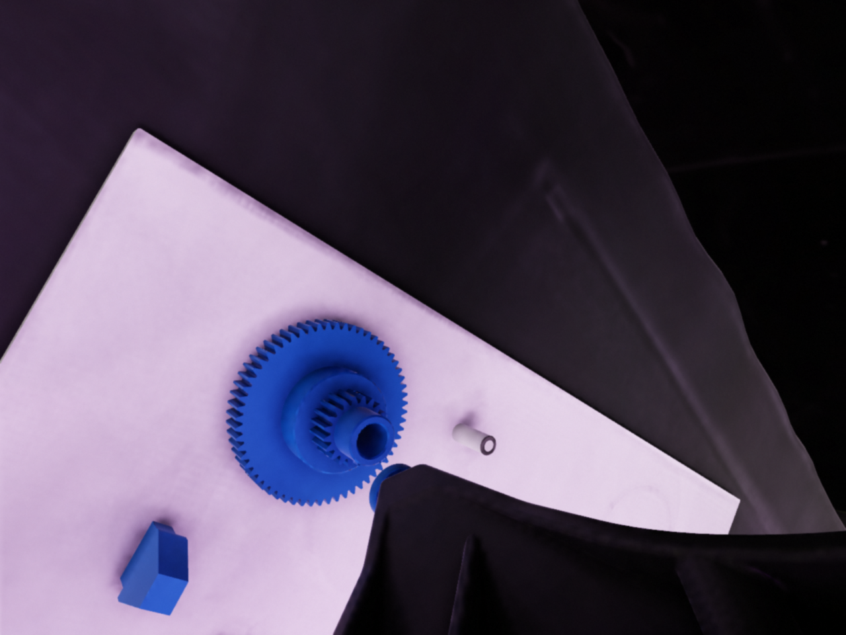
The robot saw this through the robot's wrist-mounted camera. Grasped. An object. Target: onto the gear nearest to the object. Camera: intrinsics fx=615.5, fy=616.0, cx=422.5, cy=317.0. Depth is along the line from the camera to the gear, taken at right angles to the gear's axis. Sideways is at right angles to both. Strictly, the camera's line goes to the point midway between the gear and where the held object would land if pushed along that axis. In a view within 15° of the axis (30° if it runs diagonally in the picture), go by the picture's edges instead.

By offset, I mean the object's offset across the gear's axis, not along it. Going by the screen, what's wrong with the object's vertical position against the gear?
It's low

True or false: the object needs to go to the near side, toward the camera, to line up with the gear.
False

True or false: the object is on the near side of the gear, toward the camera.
True

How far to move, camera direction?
3 mm away from the camera.
